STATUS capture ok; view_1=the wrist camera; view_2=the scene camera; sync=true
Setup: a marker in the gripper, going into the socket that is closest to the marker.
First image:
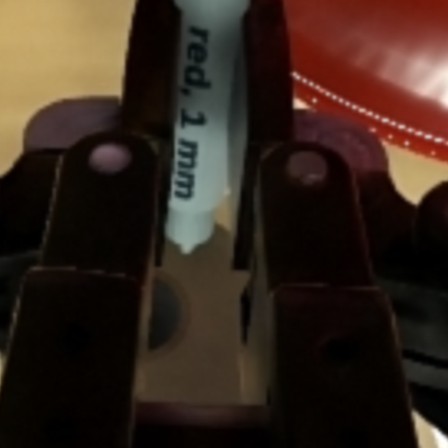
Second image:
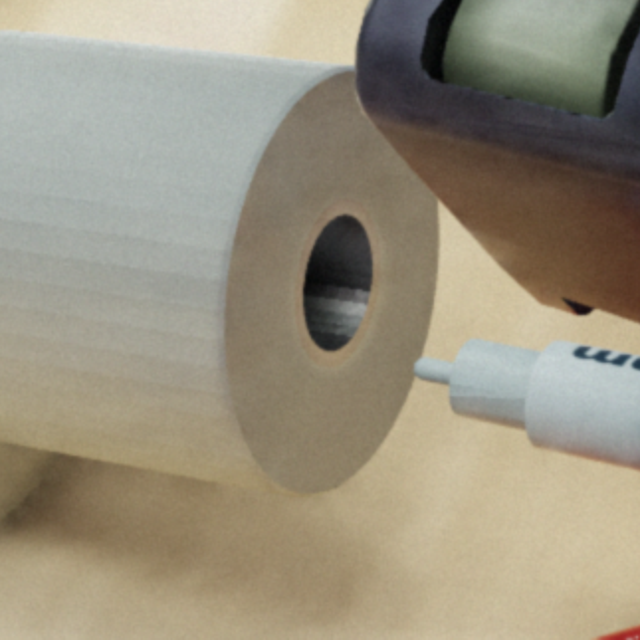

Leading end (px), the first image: (186, 250)
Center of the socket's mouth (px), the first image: (137, 312)
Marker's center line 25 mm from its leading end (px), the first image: (196, 149)
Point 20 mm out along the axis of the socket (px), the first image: (139, 241)
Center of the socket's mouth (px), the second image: (338, 283)
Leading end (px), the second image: (415, 366)
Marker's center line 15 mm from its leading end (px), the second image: (536, 391)
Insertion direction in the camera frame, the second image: [-0.86, -0.13, 0.49]
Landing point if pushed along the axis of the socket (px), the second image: (312, 350)
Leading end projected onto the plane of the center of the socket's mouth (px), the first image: (183, 296)
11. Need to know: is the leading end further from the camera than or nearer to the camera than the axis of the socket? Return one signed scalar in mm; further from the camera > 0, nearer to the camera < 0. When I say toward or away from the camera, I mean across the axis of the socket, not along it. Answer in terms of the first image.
3.5
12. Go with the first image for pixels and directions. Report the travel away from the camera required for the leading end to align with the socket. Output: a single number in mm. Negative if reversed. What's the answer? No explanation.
-3.5
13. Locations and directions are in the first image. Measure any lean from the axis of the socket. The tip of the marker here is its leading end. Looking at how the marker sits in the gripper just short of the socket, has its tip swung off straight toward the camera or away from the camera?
Its tip has swung 2° toward the camera.
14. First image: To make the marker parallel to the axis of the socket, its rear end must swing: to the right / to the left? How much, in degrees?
Left, 1°
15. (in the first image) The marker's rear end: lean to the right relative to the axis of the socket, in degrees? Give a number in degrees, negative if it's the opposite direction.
1
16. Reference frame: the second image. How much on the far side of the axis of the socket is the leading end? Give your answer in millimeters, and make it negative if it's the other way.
-3.7
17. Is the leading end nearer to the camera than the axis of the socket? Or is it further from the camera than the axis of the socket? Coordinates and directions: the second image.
Nearer
